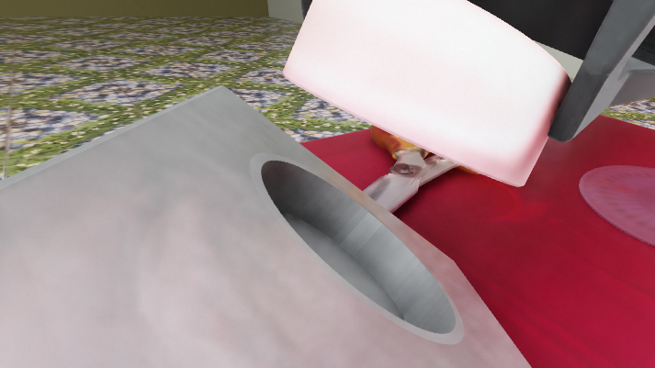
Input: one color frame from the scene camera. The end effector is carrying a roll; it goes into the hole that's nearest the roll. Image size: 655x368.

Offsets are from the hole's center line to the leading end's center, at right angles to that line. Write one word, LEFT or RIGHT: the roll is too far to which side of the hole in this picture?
LEFT
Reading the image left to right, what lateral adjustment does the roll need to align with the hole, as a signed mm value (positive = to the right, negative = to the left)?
+7.4 mm
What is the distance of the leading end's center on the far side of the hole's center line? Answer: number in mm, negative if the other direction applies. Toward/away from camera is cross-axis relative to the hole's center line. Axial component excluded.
-5.7
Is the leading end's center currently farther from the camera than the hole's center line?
no
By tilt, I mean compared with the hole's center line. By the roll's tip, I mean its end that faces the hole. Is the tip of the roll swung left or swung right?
It's swung right.
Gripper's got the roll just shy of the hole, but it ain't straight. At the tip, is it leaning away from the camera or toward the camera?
Away
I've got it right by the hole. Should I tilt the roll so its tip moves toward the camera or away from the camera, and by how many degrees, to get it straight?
Tip toward the camera, 5.4°
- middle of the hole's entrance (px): (365, 239)
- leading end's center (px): (407, 131)
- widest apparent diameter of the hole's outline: 251 px
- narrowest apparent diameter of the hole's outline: 67 px
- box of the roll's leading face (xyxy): [281, 74, 522, 188]
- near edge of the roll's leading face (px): (395, 136)
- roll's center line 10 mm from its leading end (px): (431, 79)
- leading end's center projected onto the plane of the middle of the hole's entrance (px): (329, 219)
